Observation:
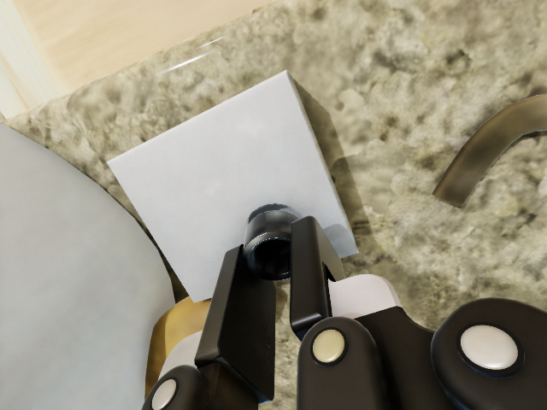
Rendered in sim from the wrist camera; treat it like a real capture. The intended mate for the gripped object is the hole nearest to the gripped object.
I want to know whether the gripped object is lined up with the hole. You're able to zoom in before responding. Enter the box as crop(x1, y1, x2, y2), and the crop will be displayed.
crop(210, 130, 370, 290)
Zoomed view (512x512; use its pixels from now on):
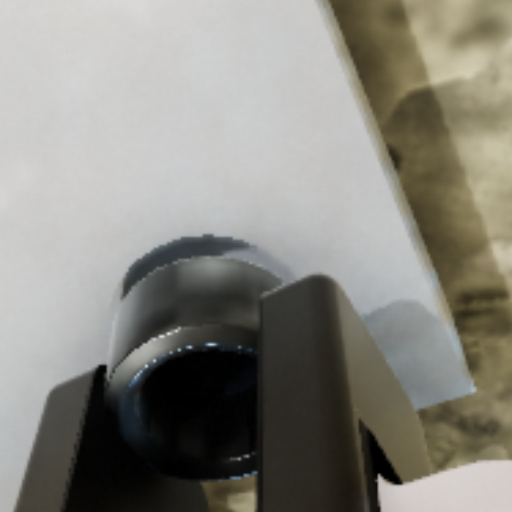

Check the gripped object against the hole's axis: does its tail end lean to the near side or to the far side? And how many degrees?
10 deg to the far side

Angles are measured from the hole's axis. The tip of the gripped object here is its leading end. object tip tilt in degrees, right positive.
-10

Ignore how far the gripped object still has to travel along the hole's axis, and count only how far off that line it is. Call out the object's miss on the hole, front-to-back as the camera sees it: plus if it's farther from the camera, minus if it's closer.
-4.4 mm

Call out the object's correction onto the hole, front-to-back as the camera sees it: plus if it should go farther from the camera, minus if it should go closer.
+4.4 mm

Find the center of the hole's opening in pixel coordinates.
[210, 331]

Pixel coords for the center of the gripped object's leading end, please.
[209, 333]

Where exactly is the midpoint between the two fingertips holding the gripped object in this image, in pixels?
[235, 399]

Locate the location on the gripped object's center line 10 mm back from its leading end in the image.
[209, 399]

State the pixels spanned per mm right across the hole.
8.7

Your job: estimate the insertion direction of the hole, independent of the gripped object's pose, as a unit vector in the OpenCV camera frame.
[0.13, -0.34, 0.93]

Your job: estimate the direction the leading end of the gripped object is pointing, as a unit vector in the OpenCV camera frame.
[0.01, -0.53, 0.85]

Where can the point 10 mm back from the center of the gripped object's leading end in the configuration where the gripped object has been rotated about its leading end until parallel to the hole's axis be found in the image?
[196, 381]

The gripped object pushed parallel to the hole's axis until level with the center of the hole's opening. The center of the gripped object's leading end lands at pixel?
[219, 298]
